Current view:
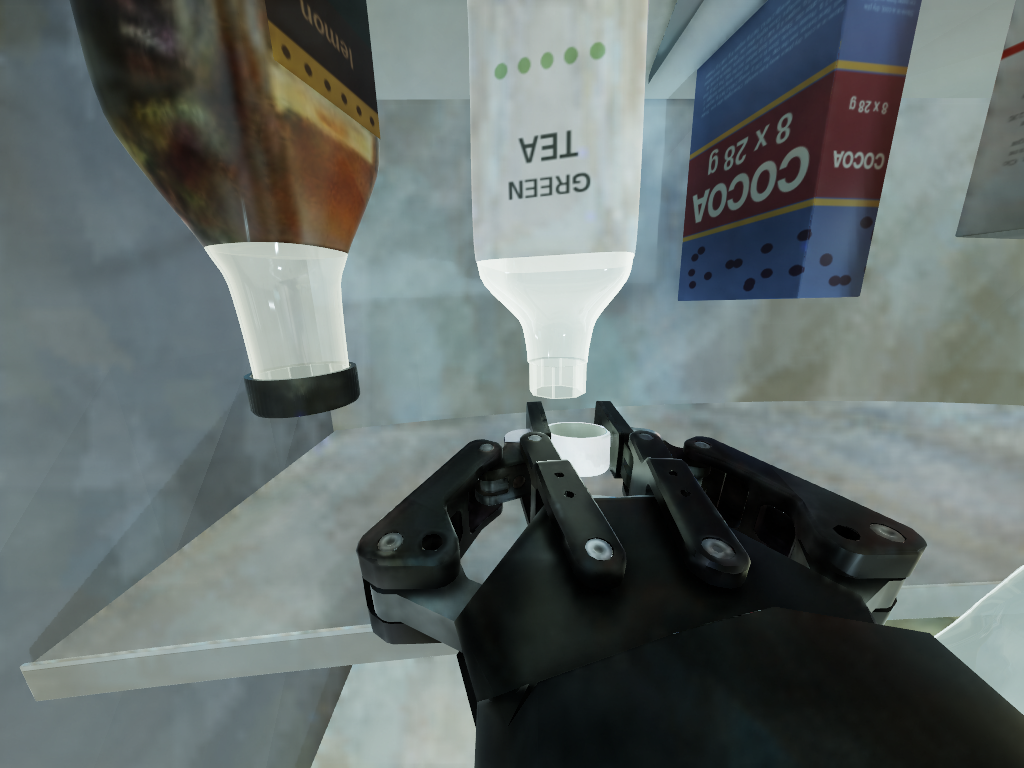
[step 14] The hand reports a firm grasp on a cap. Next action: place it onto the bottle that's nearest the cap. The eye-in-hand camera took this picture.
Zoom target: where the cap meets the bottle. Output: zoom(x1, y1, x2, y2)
zoom(500, 320, 660, 480)
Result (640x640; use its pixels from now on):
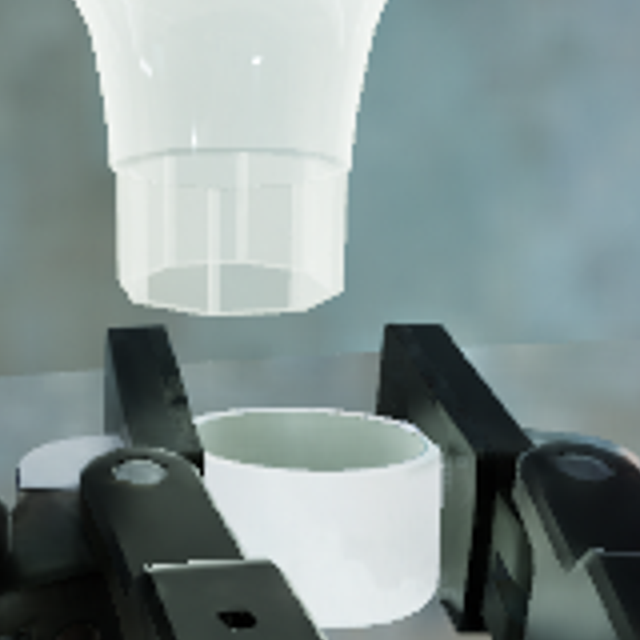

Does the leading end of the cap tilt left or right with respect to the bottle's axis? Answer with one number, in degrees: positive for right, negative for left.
0

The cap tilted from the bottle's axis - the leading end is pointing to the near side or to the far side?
far side

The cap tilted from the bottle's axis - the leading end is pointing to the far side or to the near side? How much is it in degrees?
far side, 7°
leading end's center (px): (304,438)
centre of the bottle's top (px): (228,286)
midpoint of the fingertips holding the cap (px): (268,392)
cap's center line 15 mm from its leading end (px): (301,565)
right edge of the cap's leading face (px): (442,443)
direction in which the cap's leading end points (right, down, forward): [-0.01, -0.99, -0.12]
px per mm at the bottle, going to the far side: 2.3
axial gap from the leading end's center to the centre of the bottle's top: 18 mm
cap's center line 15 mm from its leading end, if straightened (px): (300,559)
